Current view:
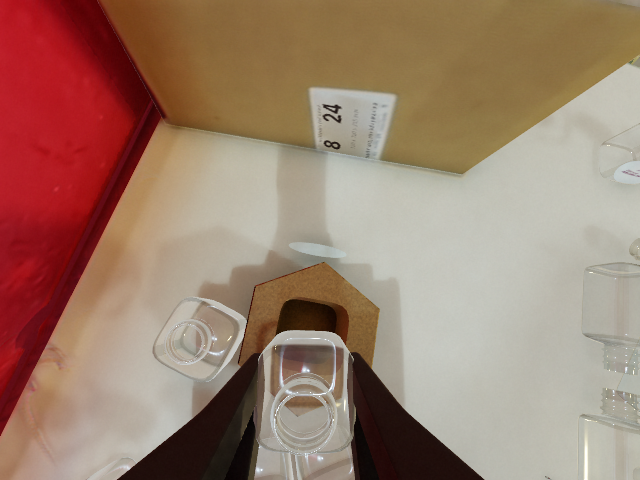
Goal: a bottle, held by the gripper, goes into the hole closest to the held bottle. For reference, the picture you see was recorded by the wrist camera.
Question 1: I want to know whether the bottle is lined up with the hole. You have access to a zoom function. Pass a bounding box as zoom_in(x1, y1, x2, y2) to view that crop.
zoom_in(160, 210, 430, 480)
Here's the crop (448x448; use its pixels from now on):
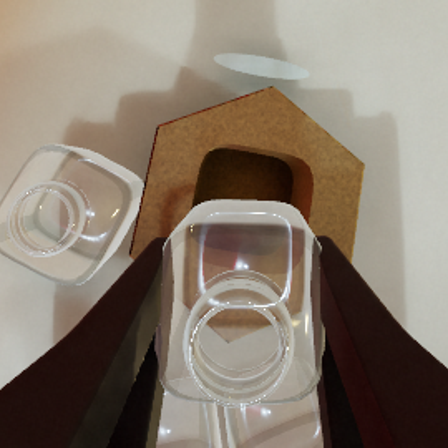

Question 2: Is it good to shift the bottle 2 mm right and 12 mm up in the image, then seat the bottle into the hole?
Not yet. Tilt the bottle's back end 6 degrees right and 3 degrees up in the image, pivoting on its leading end. Roll it 9 degrees clockwise, as seen from its back end. Then make that move, and push it straight in.
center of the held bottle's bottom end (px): [244, 260]
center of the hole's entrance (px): [251, 208]
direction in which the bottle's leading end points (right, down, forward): [-0.02, 0.16, 0.99]
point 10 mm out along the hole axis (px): [256, 211]
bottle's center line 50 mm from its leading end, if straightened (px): [272, 312]
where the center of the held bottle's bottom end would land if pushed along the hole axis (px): [243, 257]
